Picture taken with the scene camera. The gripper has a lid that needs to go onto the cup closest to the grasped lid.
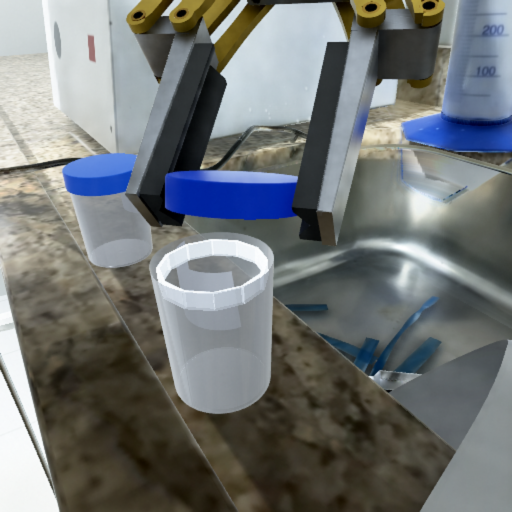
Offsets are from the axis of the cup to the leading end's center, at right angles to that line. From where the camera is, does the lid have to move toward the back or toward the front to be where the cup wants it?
back
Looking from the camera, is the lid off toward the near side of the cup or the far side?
Near side
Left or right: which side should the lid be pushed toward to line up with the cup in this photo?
left
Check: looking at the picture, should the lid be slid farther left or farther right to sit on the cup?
Farther left
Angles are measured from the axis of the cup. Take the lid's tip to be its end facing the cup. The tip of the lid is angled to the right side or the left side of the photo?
It is angled to the left side.
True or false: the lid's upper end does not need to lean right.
true
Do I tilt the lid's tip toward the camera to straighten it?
No.
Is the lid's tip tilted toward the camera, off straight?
Yes.
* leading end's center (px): (235, 207)
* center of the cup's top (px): (212, 263)
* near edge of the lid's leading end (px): (240, 219)
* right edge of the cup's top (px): (267, 259)
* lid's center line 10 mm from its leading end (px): (236, 176)
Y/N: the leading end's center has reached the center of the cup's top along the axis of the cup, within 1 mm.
no
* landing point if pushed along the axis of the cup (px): (239, 265)
